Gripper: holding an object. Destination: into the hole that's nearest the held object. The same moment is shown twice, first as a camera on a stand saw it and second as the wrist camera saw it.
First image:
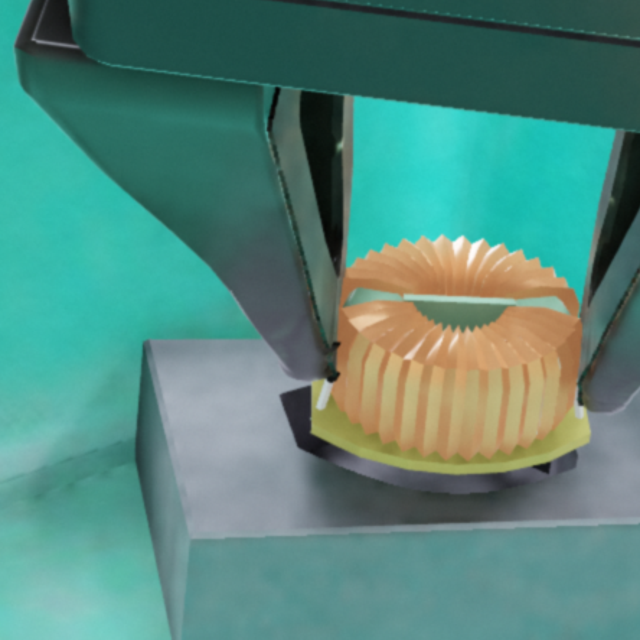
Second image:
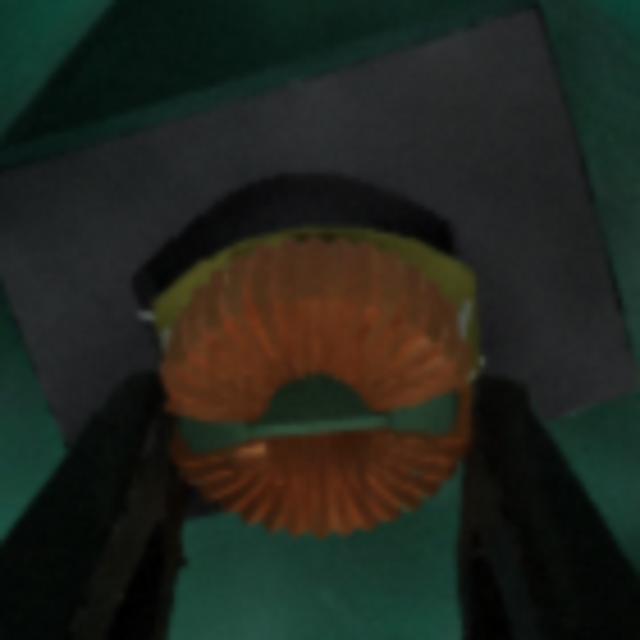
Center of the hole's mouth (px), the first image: (434, 427)
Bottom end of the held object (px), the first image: (444, 404)
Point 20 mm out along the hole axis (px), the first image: (456, 278)
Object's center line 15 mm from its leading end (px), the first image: (456, 300)
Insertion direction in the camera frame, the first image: [-0.15, 0.92, 0.36]
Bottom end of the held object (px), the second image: (316, 345)
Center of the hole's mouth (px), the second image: (309, 310)
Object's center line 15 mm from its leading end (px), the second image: (311, 427)
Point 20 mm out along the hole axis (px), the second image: (308, 387)
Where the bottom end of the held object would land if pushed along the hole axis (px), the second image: (316, 329)
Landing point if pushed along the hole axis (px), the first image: (439, 436)

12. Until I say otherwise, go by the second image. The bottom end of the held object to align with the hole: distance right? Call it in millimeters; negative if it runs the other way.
-0.8

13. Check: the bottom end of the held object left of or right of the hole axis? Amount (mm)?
Right, 0.8 mm

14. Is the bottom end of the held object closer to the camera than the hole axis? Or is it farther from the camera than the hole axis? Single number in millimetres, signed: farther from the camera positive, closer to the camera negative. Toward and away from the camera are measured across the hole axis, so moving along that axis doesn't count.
2.2

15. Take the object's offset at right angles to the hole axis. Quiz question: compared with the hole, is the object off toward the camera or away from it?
Away from it

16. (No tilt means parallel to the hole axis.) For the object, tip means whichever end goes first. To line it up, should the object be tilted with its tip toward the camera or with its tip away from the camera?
Tilt it 9° with its tip away from the camera.

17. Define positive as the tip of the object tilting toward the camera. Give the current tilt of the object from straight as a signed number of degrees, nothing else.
9

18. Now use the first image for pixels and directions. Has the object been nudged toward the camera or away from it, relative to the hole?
Toward it
